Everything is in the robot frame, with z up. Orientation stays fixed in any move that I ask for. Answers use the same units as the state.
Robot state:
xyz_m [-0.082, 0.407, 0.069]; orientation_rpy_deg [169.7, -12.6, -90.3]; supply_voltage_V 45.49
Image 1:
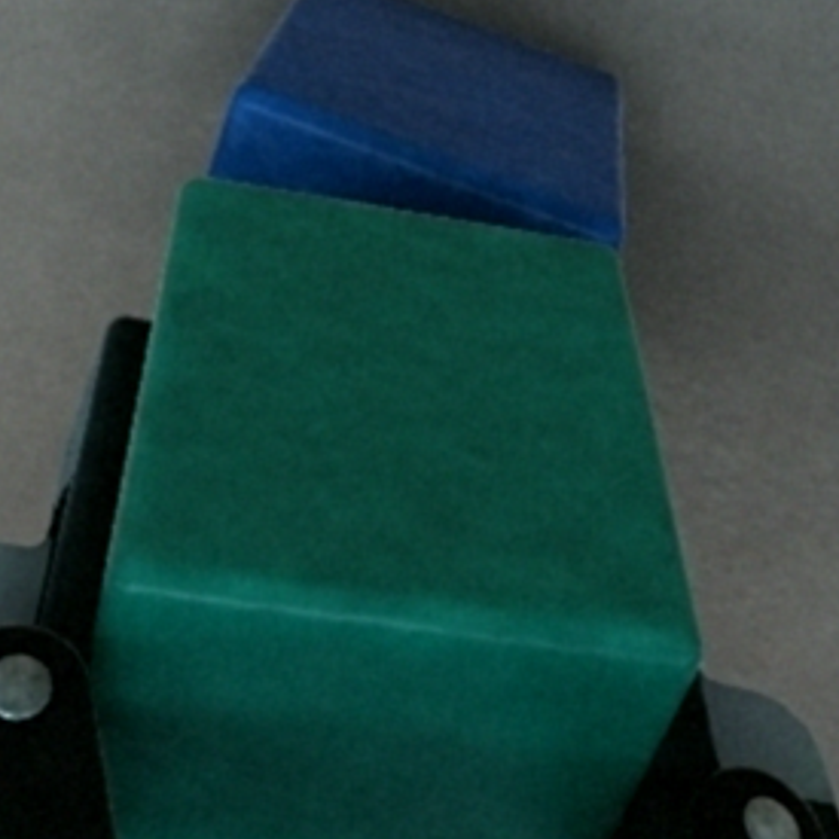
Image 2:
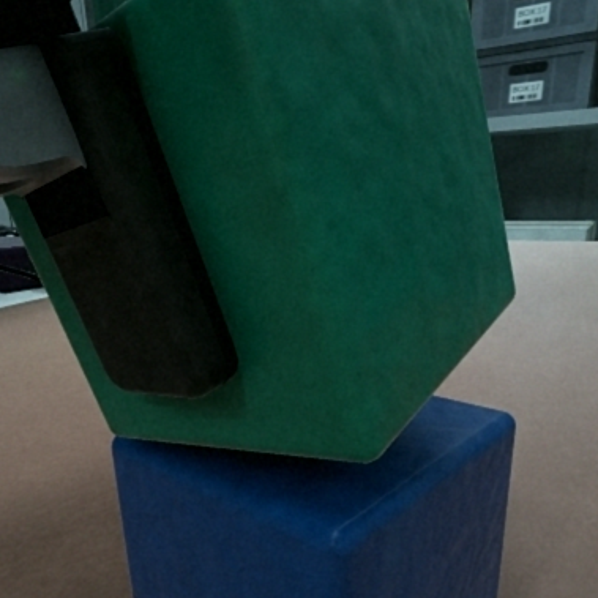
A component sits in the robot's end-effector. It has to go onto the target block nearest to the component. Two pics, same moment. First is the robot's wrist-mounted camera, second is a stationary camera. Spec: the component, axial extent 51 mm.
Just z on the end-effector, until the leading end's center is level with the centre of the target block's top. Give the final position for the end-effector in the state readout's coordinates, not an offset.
[-0.082, 0.407, 0.060]
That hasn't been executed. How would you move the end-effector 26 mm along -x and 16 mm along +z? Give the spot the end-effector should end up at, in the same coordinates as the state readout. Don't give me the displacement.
[-0.108, 0.407, 0.085]
